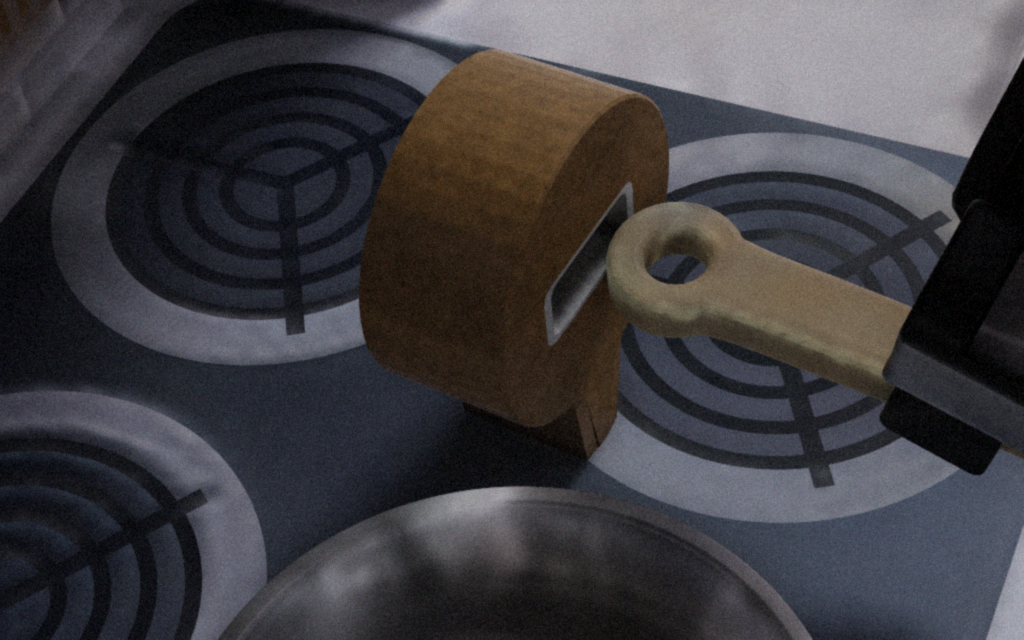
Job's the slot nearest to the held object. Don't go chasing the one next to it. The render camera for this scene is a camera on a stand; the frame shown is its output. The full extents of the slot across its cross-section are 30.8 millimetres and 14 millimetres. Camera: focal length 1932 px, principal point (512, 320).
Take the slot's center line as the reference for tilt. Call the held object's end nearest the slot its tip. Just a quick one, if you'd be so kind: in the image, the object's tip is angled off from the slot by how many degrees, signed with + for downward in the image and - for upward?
-2.5°

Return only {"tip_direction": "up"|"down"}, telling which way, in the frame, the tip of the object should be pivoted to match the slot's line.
{"tip_direction": "down"}

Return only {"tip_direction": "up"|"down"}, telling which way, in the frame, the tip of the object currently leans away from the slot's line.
{"tip_direction": "up"}

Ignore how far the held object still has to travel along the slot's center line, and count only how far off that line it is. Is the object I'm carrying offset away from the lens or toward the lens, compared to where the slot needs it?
It's offset away from the lens.

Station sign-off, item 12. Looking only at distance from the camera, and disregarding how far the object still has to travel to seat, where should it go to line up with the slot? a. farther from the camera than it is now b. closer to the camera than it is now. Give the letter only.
b

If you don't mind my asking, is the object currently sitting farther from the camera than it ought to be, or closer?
farther

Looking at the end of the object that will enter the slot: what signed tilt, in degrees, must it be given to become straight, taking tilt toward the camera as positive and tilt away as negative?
-2.7°

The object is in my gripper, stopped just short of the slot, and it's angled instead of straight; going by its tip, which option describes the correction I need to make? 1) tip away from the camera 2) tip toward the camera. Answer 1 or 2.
1

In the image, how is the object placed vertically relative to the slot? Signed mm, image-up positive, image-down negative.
+5 mm
